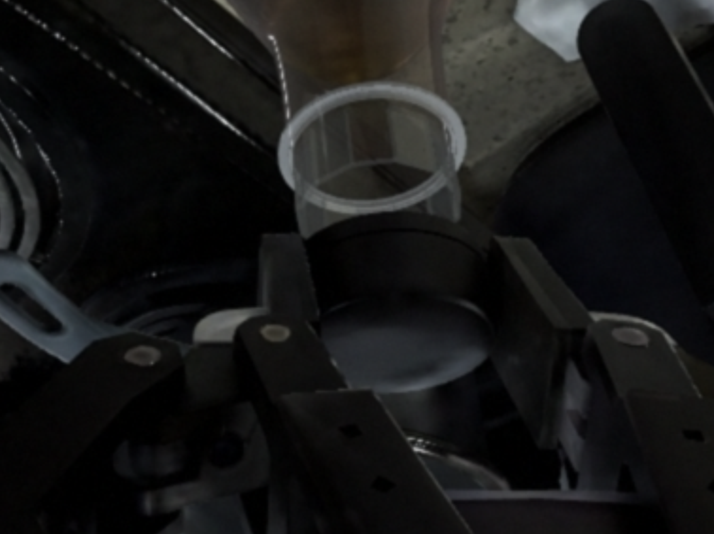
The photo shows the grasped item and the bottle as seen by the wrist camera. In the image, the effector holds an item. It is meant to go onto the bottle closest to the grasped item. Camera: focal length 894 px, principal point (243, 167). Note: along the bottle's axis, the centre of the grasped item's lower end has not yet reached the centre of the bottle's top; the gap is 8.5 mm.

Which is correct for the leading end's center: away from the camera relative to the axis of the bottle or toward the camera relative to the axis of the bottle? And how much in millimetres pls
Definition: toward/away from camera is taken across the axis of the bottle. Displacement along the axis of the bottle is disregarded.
away, 7 mm
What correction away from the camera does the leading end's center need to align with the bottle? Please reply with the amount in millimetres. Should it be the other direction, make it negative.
-7
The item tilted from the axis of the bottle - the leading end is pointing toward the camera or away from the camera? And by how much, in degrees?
toward, 1 degree
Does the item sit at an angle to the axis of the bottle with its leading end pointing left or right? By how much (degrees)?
0 degrees
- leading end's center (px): (384, 268)
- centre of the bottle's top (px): (378, 213)
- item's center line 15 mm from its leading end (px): (393, 335)
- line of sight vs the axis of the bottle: 51 degrees
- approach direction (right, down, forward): [0.00, -0.74, 0.68]
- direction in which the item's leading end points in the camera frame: [-0.01, -0.75, 0.66]
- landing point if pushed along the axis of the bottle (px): (379, 234)
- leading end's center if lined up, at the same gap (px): (382, 248)
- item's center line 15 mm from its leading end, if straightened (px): (392, 333)
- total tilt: 2 degrees
